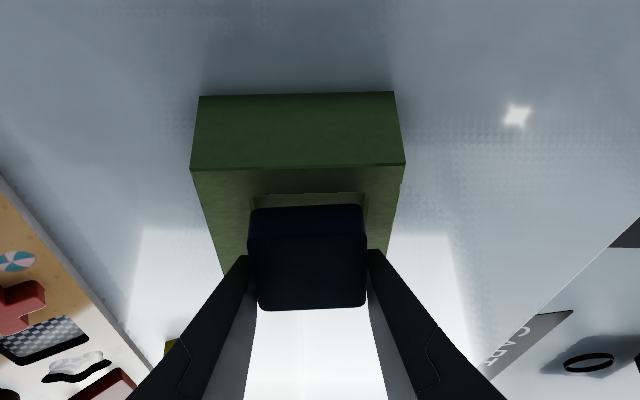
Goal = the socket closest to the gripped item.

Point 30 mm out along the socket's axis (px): [313, 321]
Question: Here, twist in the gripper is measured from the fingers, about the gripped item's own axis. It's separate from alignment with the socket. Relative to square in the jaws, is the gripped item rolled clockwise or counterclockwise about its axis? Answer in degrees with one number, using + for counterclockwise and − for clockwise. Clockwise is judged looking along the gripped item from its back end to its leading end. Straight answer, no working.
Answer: 0.0
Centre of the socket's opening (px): [310, 226]
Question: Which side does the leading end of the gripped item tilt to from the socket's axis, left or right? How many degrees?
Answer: 0.8 deg right
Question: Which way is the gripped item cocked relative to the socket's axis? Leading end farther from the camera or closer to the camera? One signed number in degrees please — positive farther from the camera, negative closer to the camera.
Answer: 13.2
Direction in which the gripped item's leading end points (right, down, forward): [-0.02, -0.66, 0.75]
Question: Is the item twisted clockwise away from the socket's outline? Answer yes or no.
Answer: No
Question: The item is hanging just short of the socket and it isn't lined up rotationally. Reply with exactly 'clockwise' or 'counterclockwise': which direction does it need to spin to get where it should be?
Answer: clockwise
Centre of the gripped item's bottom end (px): [309, 244]
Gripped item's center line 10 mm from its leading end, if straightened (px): [310, 275]
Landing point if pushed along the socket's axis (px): [308, 227]
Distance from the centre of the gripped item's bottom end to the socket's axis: 1 mm
